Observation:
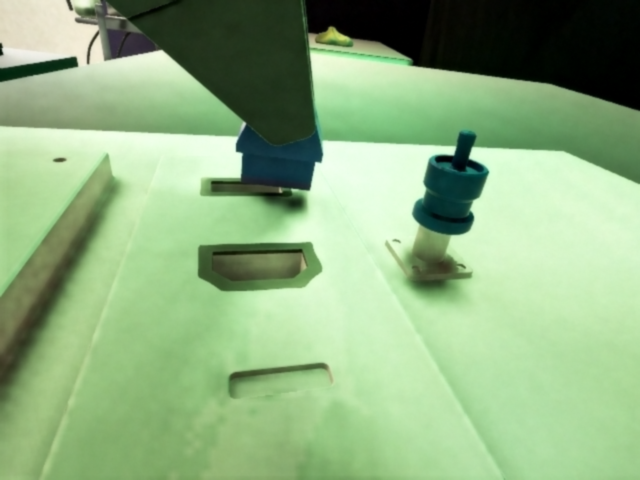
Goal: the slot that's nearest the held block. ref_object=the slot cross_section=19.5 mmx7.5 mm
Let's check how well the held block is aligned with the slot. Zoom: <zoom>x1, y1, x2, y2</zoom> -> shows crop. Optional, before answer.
<zoom>180, 20, 440, 280</zoom>
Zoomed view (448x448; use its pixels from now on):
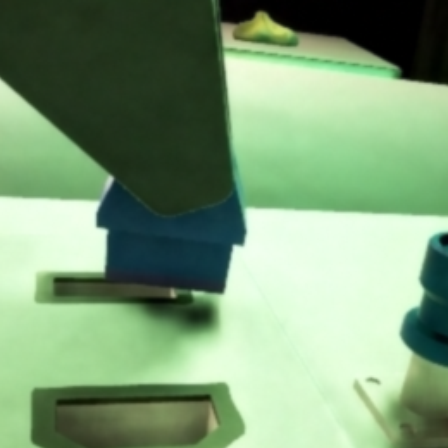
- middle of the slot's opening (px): (115, 287)
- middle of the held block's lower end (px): (166, 276)
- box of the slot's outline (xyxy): [51, 277, 178, 297]
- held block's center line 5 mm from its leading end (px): (169, 248)
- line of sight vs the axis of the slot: 66 degrees
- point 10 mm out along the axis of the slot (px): (115, 227)
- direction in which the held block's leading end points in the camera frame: [-0.16, 0.74, 0.65]
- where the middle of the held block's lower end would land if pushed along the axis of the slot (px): (165, 296)

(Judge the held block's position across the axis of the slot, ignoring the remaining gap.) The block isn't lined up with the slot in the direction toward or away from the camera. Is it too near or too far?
Too near

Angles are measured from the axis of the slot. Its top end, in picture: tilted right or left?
right

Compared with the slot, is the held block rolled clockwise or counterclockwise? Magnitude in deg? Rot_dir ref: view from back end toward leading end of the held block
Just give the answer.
10 degrees clockwise

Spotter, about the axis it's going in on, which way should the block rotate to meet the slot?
Counterclockwise

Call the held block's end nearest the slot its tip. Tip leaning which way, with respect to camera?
Away from the camera.
